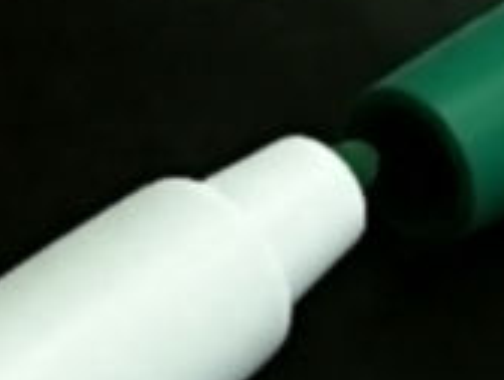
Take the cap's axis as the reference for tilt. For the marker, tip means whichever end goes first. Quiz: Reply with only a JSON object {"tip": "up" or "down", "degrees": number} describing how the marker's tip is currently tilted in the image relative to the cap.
{"tip": "up", "degrees": 6}
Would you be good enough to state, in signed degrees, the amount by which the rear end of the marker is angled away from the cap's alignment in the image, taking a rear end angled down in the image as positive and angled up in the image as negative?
+6°
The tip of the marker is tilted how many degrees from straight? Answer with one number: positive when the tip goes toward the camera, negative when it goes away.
-8°
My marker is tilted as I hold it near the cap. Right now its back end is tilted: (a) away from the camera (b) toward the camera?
b
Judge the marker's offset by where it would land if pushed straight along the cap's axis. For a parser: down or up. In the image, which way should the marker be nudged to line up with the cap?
down
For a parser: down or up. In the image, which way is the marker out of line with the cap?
up
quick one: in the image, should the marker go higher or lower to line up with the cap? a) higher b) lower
b
